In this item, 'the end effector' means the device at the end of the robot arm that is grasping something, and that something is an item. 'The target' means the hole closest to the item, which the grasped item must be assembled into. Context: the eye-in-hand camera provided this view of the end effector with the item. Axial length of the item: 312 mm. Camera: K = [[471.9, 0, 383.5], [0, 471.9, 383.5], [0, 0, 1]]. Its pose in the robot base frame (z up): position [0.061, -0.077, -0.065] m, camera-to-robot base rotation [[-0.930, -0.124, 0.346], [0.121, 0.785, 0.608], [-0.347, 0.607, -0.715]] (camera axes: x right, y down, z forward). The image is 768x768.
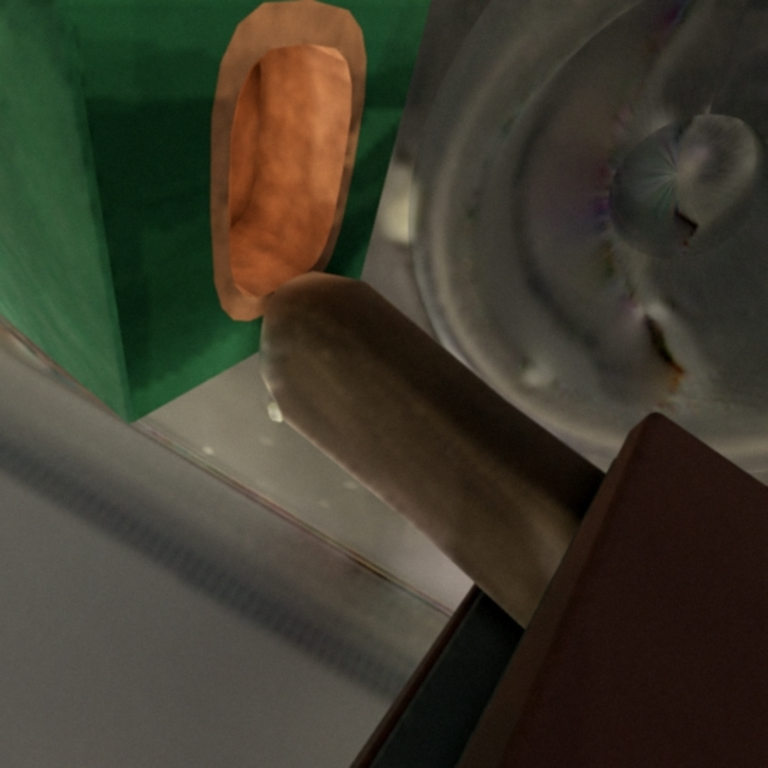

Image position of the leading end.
(284, 322)
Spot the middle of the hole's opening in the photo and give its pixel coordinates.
(292, 187)
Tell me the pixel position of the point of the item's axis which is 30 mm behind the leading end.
(442, 453)
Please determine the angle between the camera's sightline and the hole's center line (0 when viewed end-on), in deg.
54°
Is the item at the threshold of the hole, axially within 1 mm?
yes
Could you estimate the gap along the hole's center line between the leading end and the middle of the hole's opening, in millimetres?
0.3 mm
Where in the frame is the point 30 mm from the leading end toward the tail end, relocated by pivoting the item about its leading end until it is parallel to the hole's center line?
(454, 437)
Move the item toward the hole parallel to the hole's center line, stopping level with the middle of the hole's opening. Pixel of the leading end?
(283, 321)
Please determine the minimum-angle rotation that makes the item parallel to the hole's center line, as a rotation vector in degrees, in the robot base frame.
[0, -3, 4]
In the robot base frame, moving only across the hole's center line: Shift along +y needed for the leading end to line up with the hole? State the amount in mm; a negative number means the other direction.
-19.3
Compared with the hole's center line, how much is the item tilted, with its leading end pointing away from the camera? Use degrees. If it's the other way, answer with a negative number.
0
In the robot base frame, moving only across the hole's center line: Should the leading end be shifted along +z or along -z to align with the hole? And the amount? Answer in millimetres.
+z, 0.8 mm
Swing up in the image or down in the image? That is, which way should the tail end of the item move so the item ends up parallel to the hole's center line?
up
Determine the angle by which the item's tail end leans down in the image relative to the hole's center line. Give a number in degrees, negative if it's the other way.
5
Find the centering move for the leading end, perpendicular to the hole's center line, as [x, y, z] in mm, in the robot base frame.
[-7.3, -19.3, 0.8]
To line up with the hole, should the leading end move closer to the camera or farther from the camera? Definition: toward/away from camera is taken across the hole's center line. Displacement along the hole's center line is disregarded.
closer
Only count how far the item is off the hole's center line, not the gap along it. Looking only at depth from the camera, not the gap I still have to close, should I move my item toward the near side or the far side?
Toward the near side.
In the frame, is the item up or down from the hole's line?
It's down from the line in the frame.
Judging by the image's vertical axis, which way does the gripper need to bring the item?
Up
